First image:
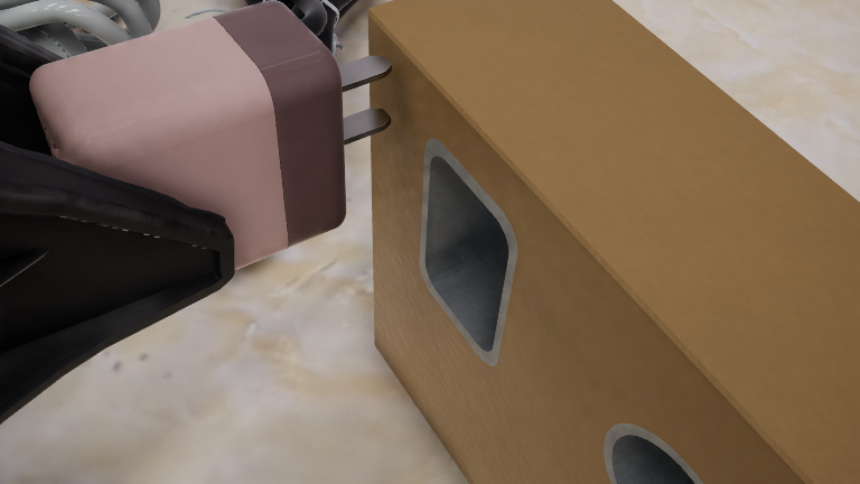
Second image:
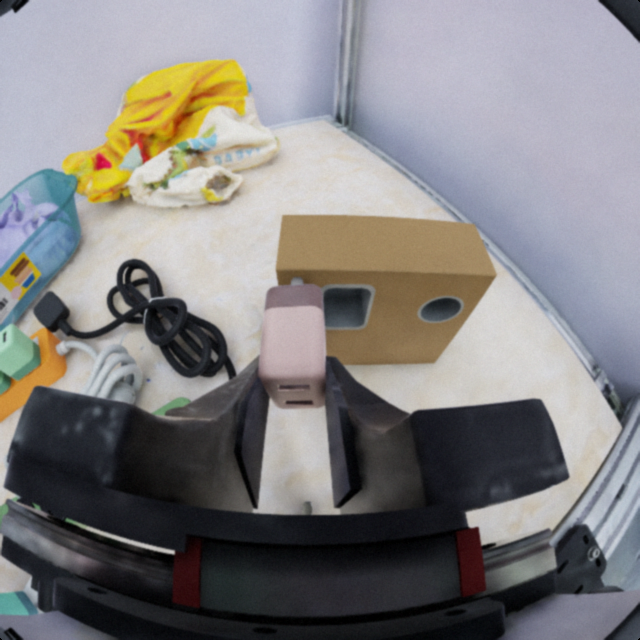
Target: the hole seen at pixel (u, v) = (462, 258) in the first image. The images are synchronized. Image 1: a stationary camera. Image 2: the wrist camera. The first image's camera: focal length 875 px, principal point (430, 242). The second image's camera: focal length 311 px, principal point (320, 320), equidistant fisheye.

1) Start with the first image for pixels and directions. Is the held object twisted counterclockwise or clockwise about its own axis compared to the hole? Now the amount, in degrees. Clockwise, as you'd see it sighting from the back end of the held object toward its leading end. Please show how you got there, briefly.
Across its leading end, its midline runs from (387, 118) to (387, 59)
Matched to the hole, that would run from (385, 117) to (388, 60)
So it's rolled about 4° counterclockwise
Answer: 4° counterclockwise

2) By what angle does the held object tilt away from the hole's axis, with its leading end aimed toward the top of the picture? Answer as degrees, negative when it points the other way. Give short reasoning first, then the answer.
Leading end at (387, 89)
50 mm back along its center line: (143, 176)
If it were straight, that would be at (143, 182)
The difference has a component of 4.6 px toward the top of the picture
At about 5.76 px/mm, that's 4.6 / 5.76 = 0.8 mm
Its back end leans asin(0.8 / 50) = 1° that way, so its leading end points toward the bottom of the picture
Answer: -1

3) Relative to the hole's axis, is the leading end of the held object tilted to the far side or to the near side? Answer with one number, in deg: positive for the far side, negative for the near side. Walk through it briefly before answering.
Leading end at (387, 89)
50 mm back along its center line: (143, 176)
If it were straight, that would be at (143, 182)
The difference has a component of 2.2 px to the near side
At about 0.91 px/mm, that's 2.2 / 0.91 = 2.4 mm
Its back end leans asin(2.4 / 50) = 3° that way, so its leading end points to the far side
Answer: 3

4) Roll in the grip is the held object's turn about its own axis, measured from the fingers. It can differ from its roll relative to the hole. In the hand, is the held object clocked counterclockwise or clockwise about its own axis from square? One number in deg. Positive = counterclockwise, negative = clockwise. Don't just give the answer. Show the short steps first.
Across its leading end, its midline runs from (387, 118) to (387, 59)
Square in the fingers, that would run from (385, 116) to (389, 61)
So it's rolled about 5° counterclockwise
Answer: 5

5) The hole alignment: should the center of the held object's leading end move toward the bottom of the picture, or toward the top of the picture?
down

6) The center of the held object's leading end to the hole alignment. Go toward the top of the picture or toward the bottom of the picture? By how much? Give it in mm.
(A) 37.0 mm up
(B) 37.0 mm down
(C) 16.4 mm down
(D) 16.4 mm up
B
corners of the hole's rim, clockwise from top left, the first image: (431, 144), (512, 236), (490, 361), (424, 275)
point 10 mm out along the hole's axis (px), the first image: (421, 278)
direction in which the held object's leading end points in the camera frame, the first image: [0.83, -0.37, 0.41]
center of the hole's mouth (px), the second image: (345, 309)
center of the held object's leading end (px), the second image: (298, 285)
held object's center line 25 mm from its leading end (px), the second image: (297, 324)
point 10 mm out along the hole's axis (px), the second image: (346, 323)
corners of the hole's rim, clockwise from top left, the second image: (323, 288), (372, 288), (363, 327), (322, 327)
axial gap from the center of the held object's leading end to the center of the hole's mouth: 1.9 mm
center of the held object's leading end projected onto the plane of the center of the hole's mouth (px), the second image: (298, 282)
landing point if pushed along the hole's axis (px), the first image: (395, 86)

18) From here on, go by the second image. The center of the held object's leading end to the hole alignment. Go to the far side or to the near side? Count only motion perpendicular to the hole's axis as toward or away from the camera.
far side
